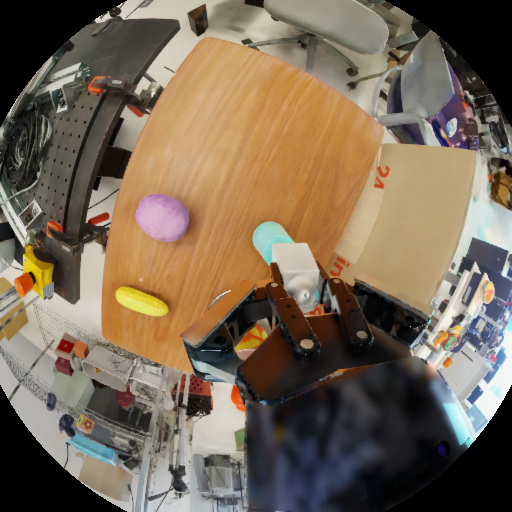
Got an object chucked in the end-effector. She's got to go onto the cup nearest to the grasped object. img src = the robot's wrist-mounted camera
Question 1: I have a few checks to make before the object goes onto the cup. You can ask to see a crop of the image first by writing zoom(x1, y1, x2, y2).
zoom(220, 240, 320, 340)
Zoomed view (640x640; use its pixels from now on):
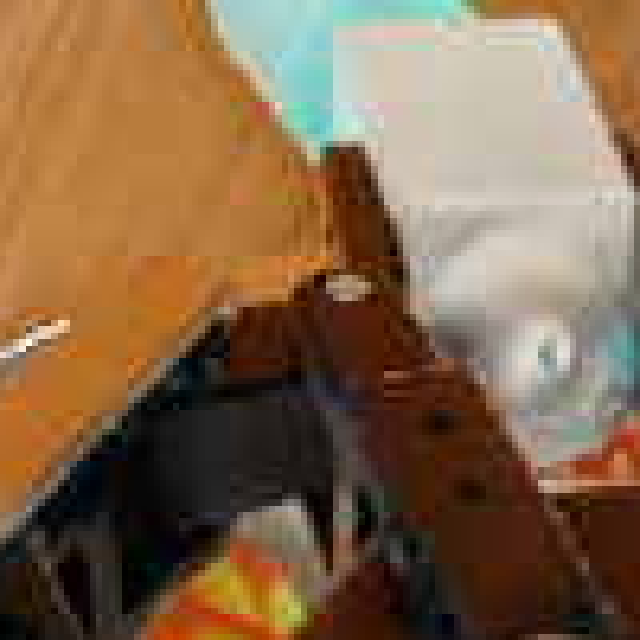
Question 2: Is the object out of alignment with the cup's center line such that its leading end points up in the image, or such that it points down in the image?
Up
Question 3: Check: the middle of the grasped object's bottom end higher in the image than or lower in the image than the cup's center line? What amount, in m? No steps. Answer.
Lower, 0.0005 m
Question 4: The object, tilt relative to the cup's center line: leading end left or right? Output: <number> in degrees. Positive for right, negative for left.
7
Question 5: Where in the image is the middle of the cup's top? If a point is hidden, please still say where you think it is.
(387, 80)
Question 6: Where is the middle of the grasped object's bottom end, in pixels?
(443, 124)
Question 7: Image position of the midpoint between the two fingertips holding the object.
(473, 200)
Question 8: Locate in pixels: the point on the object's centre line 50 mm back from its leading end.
(502, 279)
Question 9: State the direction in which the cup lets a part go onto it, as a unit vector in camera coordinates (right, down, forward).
[-0.12, -0.32, 0.94]
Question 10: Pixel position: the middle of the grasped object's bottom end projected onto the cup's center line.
(419, 122)
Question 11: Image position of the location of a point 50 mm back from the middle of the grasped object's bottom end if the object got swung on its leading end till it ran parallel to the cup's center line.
(553, 260)
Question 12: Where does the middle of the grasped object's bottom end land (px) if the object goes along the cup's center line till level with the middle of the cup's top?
(409, 82)
